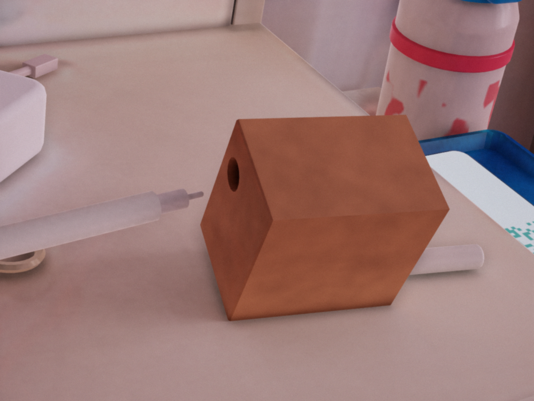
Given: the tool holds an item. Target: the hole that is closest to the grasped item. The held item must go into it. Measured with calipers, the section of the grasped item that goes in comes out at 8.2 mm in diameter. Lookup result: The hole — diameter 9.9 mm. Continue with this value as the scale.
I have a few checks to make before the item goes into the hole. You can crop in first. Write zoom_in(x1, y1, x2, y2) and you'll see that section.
zoom_in(80, 100, 280, 300)
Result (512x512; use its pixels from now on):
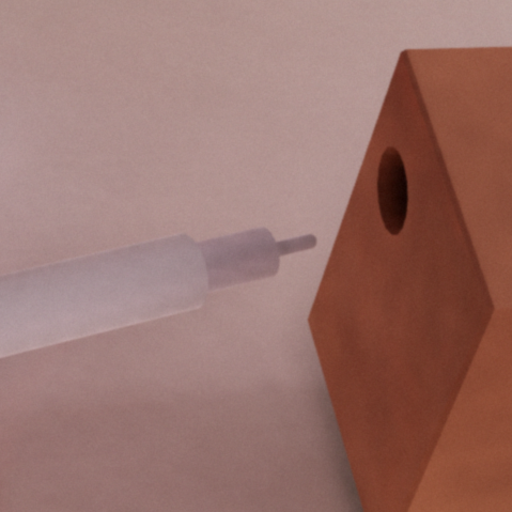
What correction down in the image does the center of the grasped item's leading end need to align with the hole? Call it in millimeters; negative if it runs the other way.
-4.9
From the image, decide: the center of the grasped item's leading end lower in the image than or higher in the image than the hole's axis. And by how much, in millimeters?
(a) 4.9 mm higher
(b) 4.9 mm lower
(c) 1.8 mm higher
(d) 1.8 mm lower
b
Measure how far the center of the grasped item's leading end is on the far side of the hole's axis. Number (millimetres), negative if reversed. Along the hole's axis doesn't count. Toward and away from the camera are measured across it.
-1.1
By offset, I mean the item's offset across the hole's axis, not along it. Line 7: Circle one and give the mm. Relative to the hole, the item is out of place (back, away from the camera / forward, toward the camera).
Forward, toward the camera, 1.1 mm
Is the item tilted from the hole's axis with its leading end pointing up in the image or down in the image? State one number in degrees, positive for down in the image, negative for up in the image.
-9
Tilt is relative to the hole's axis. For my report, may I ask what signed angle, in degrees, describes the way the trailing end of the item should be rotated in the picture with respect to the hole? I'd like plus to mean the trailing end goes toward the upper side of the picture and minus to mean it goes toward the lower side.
+9°
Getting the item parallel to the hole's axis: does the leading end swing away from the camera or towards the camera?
towards
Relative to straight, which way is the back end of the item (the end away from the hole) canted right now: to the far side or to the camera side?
Camera side
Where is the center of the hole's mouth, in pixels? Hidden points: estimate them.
x=392, y=190
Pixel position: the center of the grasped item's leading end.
x=315, y=239
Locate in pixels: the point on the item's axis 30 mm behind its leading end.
x=68, y=299
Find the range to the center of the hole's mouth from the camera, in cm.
30.7 cm
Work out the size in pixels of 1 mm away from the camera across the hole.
3.1
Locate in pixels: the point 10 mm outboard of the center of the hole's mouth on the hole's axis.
x=306, y=194
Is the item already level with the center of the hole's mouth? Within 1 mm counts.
no
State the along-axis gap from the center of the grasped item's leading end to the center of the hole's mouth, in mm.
9.5 mm
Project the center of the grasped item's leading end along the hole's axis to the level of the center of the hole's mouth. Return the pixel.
x=397, y=235
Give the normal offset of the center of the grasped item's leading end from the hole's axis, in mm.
5.0 mm
